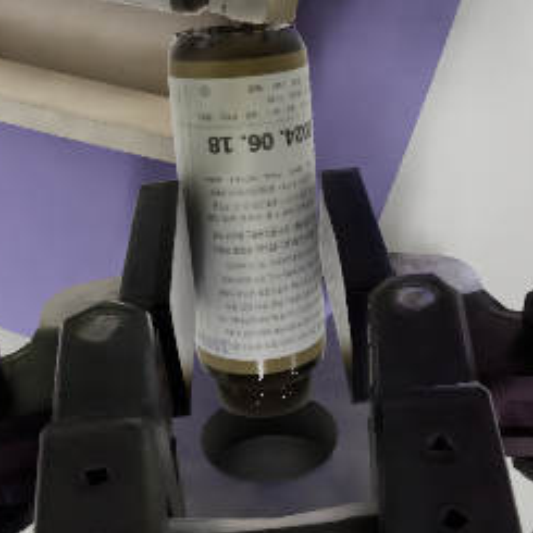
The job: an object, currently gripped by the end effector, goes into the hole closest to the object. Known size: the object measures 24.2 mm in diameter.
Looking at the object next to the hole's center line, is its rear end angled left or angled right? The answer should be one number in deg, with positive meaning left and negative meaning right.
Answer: 0

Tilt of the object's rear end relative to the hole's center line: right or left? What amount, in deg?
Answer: 0°

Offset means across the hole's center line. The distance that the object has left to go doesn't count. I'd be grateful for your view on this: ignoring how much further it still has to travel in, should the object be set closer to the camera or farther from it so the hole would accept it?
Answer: farther

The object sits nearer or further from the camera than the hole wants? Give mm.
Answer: Nearer, 1.8 mm.

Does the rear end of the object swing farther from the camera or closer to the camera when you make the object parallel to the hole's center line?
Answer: Closer

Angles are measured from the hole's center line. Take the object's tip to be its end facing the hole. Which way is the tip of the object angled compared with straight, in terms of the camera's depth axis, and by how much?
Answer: Toward the camera, 10°
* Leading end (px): (265, 393)
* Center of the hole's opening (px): (269, 435)
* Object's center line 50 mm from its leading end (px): (244, 142)
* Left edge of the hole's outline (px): (200, 439)
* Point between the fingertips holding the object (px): (251, 224)
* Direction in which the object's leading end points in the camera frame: [0.08, 0.99, 0.11]
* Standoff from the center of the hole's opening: 12.7 mm
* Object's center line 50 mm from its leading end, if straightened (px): (245, 157)
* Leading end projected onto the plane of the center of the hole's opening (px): (269, 440)
